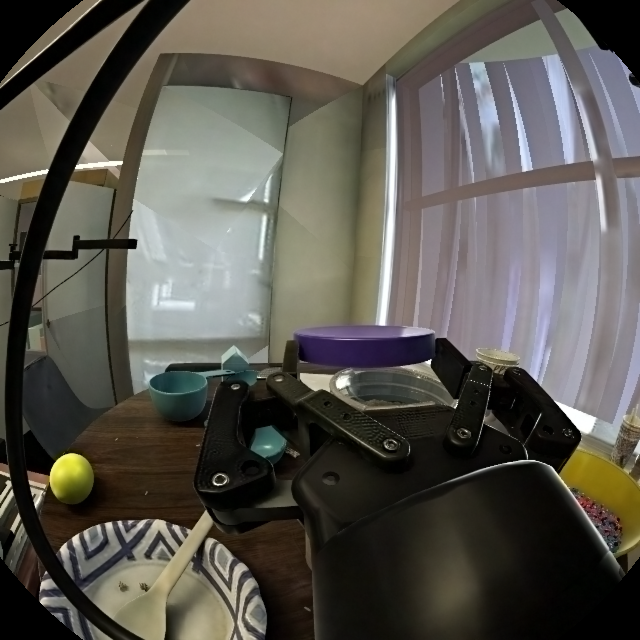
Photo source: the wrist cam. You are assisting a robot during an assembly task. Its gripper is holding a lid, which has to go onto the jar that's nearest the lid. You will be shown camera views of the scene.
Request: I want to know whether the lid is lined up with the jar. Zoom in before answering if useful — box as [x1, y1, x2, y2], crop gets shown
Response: [180, 190, 530, 540]
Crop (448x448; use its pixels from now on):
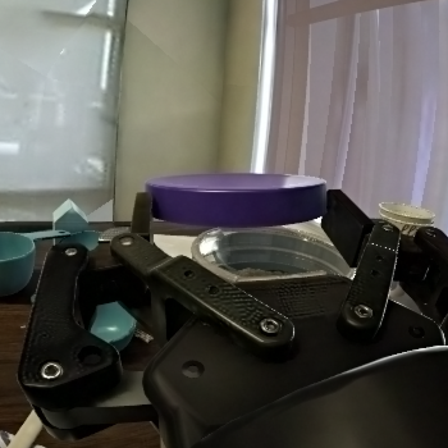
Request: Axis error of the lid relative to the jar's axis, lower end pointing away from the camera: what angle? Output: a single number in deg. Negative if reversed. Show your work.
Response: If it were straight, the lid would be seen about 76° from end-on
It's seen about 80° from end-on
Its rear end leans 80 - 76 = 4° away from the camera, so its lower end points towards the camera
So: -4
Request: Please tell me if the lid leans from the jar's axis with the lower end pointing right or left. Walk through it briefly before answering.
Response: Lower end at (235, 207)
10 mm back along its center line: (235, 188)
If it were straight, that would be at (237, 188)
The difference has a component of 2.2 px left
At about 1.93 px/mm, that's 2.2 / 1.93 = 1.1 mm
Its rear end leans asin(1.1 / 10) = 6° that way, so its lower end points right
So: Right
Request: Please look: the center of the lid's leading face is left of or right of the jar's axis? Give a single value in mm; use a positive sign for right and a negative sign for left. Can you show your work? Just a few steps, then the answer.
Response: Lower end at (235, 207), jar at (276, 249)
Gap along the axis ≈ 17.9 mm
Pushed straight on, it lands at (231, 239)
Its miss has a component of 46.3 px left
Scale that way ≈ 1.91 px/mm
Offset = 46.3 / 1.91 = 24.2 mm
So: -24.2
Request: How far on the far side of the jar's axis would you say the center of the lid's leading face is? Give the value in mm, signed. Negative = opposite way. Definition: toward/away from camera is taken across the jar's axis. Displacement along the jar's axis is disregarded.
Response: 4.9
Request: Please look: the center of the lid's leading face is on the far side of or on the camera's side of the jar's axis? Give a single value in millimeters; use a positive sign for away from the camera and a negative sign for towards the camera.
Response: 4.9
